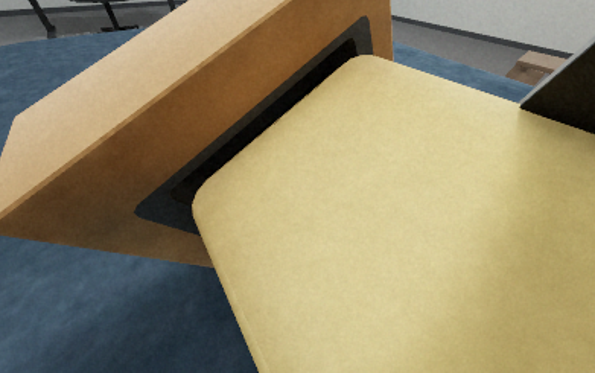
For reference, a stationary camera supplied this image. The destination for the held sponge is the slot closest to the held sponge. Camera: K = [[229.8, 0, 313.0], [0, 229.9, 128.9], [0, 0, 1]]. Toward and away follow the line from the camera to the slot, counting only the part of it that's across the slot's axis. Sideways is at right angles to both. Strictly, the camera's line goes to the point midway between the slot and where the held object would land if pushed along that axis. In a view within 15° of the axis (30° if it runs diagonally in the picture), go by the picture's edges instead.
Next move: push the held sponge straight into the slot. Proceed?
Not yet. Roll the held sponge 2° counterclockwise, as seen from its back end. Then push it straight in.
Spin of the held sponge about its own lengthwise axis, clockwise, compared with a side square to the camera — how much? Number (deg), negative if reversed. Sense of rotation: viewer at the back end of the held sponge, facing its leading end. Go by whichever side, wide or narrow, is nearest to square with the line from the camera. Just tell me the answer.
12
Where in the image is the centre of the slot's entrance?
[289, 135]
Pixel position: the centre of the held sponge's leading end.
[296, 139]
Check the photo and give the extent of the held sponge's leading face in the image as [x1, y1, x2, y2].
[192, 53, 363, 219]
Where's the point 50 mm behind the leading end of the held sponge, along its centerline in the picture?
[434, 257]
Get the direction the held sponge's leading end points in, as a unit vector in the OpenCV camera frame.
[-0.62, -0.47, 0.63]
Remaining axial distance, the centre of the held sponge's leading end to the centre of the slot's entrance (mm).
3 mm
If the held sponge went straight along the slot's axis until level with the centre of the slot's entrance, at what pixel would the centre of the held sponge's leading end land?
[291, 134]
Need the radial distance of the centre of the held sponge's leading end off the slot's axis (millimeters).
1 mm
